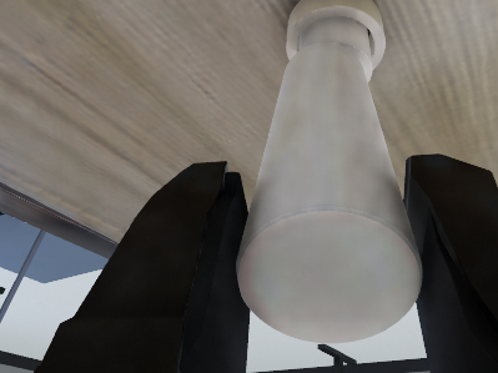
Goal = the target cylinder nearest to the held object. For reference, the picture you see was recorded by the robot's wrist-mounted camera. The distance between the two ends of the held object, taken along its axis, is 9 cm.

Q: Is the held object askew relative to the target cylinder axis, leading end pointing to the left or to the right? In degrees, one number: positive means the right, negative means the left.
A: -1
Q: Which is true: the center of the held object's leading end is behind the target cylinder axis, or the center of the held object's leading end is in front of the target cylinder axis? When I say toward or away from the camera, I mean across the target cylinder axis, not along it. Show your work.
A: Leading end at [324, 82], target cylinder at [335, 73]
Gap along the axis ≈ 9.7 mm
Pushed straight on, it lands at [323, 64]
Its miss has a component of 9.1 px toward the viewer
Scale that way ≈ 1.99 px/mm
Offset = 9.1 / 1.99 = 4.6 mm
Answer: In front
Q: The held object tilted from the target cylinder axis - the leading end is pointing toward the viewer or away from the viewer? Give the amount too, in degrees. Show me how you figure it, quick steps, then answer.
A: If it were straight, the held object would be seen about 43° from end-on
It's seen about 21° from end-on
Its rear end leans 43 - 21 = 22° toward the viewer, so its leading end points away from the viewer
Answer: Away, 22°
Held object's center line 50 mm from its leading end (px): [326, 153]
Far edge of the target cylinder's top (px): [335, 99]
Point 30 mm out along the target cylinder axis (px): [337, 132]
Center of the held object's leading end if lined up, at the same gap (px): [335, 90]
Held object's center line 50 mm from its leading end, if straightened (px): [326, 205]
